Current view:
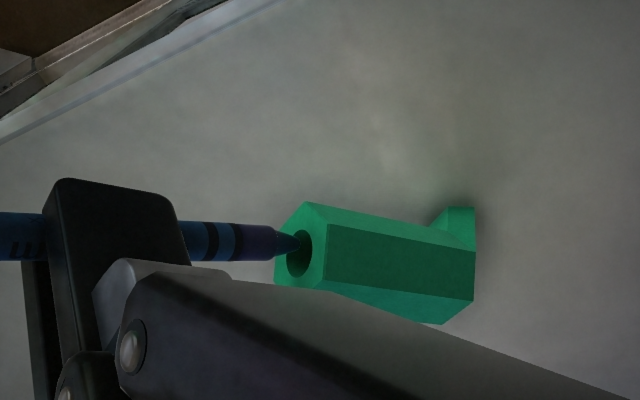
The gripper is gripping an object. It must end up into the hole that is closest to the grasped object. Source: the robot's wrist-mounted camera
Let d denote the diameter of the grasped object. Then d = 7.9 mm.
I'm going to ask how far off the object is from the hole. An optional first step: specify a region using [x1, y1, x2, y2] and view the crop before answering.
[180, 160, 350, 330]
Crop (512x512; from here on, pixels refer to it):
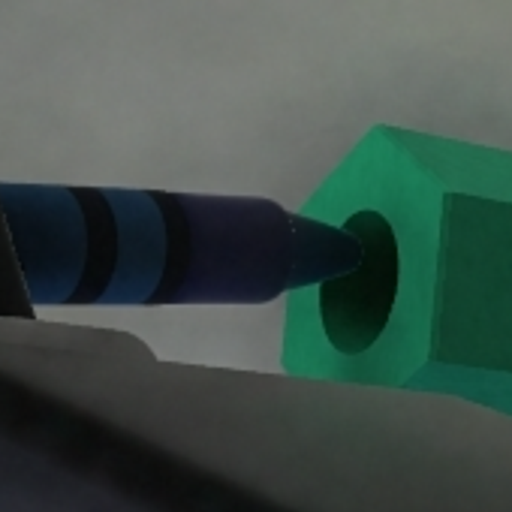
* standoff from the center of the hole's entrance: 0.7 mm
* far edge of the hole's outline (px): [321, 275]
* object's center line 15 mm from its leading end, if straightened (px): [177, 222]
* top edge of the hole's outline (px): [370, 209]
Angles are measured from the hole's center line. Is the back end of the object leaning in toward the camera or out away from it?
toward
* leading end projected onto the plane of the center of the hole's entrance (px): [363, 254]
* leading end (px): [356, 252]
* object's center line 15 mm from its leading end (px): [195, 248]
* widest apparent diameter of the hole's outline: 147 px
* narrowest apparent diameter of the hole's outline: 76 px
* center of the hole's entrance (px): [358, 281]
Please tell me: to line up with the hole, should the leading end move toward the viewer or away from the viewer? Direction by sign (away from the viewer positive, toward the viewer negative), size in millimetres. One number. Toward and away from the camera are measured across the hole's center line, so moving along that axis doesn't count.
+0.1
